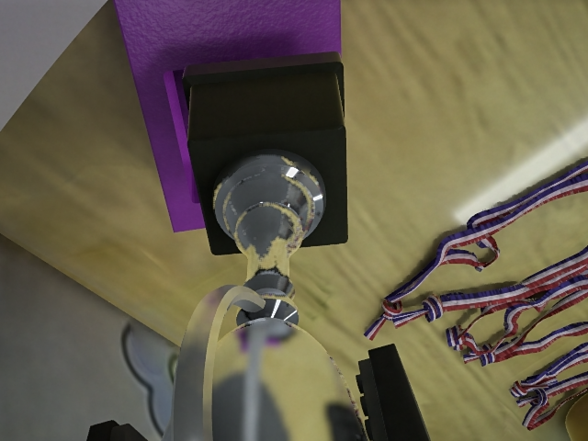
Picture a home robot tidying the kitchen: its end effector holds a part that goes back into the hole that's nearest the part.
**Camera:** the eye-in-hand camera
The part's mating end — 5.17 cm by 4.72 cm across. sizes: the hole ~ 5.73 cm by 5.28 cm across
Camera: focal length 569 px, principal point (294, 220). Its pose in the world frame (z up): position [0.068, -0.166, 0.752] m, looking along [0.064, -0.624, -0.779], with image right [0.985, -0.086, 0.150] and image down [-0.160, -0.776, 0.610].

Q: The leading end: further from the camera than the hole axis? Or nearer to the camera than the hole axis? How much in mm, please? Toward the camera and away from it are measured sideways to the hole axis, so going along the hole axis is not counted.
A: nearer, 14.2 mm
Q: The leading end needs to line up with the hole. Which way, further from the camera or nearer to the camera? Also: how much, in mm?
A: further, 14.2 mm
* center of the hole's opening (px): (248, 134)
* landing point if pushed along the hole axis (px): (261, 96)
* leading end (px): (270, 133)
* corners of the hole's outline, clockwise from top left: (162, 71), (312, 52), (319, 185), (192, 204)
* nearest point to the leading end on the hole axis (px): (254, 173)
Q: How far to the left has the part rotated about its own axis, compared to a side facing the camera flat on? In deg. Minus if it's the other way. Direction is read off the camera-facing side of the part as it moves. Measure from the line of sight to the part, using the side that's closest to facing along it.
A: 3
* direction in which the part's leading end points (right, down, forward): [-0.06, -0.63, 0.78]
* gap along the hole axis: 27.5 mm
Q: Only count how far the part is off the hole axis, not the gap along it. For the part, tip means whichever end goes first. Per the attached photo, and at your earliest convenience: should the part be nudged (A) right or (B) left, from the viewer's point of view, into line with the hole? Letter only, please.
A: B
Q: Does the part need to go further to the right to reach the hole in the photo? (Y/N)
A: N
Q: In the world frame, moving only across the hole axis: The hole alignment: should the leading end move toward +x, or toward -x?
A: -x
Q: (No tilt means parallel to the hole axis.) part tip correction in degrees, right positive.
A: -5
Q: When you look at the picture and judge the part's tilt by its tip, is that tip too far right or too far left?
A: The tip is too far right.
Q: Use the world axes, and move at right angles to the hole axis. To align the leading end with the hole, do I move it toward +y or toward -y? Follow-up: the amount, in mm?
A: -y, 14.6 mm
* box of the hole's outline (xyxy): [162, 52, 319, 204]
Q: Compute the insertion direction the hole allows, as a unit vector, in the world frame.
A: [0.00, 0.00, -1.00]
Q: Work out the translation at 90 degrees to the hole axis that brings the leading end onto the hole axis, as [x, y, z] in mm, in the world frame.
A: [-7.0, -14.6, 0.0]
